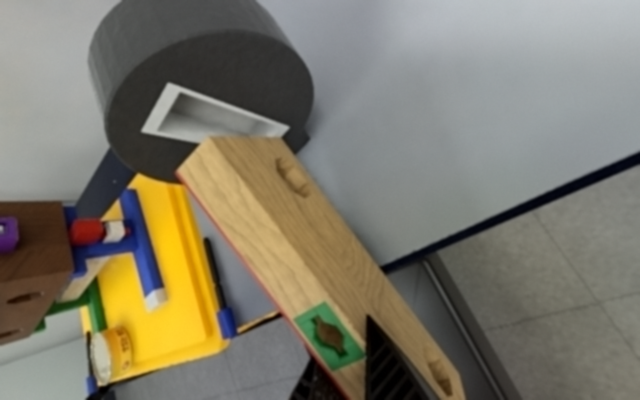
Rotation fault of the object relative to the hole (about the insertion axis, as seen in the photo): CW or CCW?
CW
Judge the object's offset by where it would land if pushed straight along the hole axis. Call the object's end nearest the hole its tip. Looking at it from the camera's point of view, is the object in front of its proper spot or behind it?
front
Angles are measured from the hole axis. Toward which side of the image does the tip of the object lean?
Left
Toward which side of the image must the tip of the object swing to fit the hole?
Right
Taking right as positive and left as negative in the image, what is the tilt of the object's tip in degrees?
-11°
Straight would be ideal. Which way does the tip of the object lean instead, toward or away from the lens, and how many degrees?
Toward the lens, 16°
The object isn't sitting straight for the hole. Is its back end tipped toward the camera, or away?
Away
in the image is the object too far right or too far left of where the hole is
too far left
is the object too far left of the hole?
yes
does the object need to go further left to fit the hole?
no
